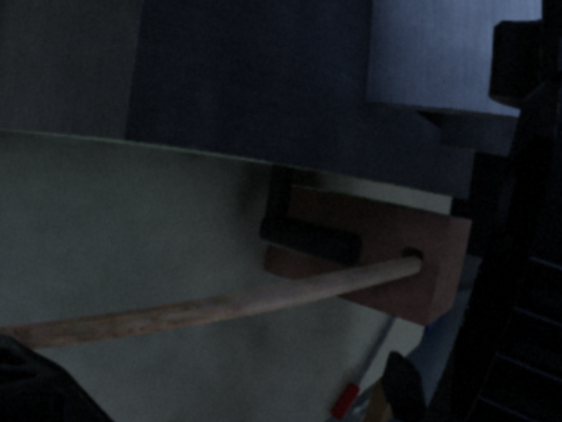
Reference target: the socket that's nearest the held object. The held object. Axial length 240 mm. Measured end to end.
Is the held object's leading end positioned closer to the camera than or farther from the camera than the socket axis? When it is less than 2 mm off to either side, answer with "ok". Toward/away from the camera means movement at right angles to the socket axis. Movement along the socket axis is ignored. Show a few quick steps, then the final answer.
Leading end at (414, 264), socket at (411, 259)
Gap along the axis ≈ 5.1 mm
Pushed straight in, it lands at (417, 263)
Its miss has a component of 5.2 px closer to the camera
Scale that way ≈ 1.74 px/mm
Offset = 5.2 / 1.74 = 3.0 mm
So: closer
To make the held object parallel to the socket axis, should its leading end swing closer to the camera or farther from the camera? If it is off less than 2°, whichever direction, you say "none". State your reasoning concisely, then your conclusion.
If it were straight, the held object would be seen about 18° from end-on
It's seen about 24° from end-on
Its tail end leans 24 - 18 = 6° farther from the camera, so its leading end points closer to the camera
So: farther
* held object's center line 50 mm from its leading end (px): (369, 275)
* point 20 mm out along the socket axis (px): (399, 261)
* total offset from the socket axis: 4.2 mm
